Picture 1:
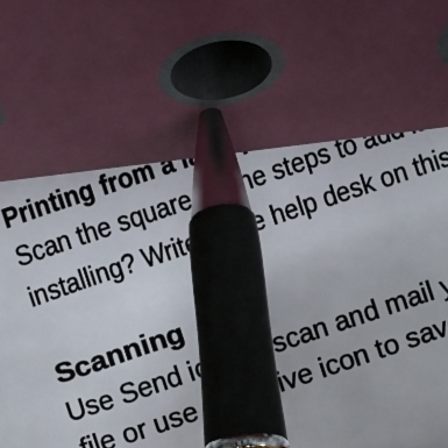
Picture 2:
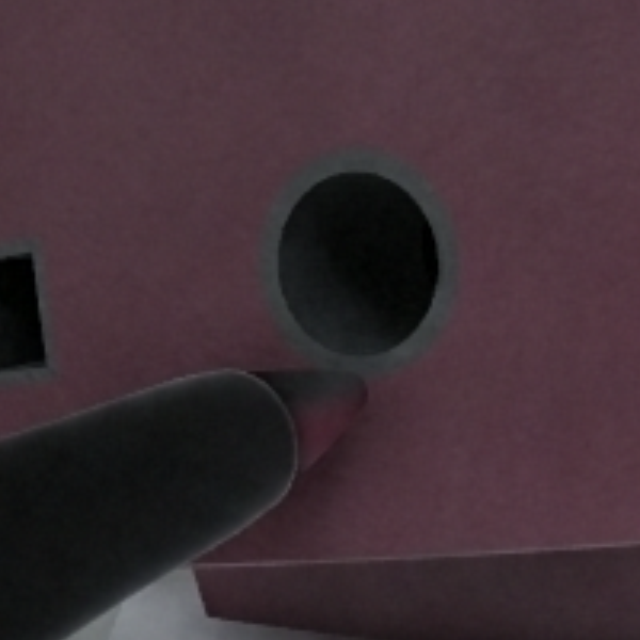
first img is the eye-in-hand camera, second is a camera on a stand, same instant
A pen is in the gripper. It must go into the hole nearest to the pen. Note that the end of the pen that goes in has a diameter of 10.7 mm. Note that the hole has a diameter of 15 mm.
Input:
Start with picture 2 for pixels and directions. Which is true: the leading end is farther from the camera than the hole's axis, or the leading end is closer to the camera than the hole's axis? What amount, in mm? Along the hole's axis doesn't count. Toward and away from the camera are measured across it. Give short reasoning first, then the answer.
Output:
Picture 2: leading end at x=349, y=392, hole at x=355, y=264
Picture 1: leading end at x=210, y=113, hole at x=220, y=71
Let g be the gap along the axis, d the offset away from picture 2's camera, and s the offset downward in picture 2
s ≈ 9.9 mm
In picture 2 it looks 2.1 mm out along the axis: 0.45 g + 0.89 d - 0.1 s = 2.1
In picture 1 it looks 6.2 mm out along the axis: 0.83 g + 0.04 d + 0.56 s = 6.2
Solving: g = 0.6 mm, d = 3.1 mm
=> farther, 3.1 mm
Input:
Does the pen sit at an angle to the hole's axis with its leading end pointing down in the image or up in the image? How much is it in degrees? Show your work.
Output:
Leading end at x=349, y=392
30 mm back along its center line: x=145, y=483
If it were straight, that would be at x=142, y=472
The difference has a component of 12.1 px down in the image
At about 16.7 px/mm, that's 12.1 / 16.7 = 0.7 mm
Its rear end leans asin(0.7 / 30) = 1° that way, so its leading end points up in the image
=> up, 1°
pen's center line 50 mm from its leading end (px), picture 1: x=242, y=416
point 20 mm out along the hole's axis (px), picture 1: x=233, y=189
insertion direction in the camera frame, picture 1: [-0.03, -0.95, 0.32]
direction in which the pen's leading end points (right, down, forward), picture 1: [-0.04, -0.95, 0.30]
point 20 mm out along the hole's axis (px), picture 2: x=228, y=284
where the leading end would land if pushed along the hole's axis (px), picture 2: x=353, y=390
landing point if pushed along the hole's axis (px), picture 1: x=210, y=110
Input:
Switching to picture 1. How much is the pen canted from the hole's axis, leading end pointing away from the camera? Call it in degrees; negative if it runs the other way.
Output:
-1
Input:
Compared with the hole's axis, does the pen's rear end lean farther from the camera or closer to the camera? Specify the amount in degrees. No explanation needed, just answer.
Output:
farther, 1°
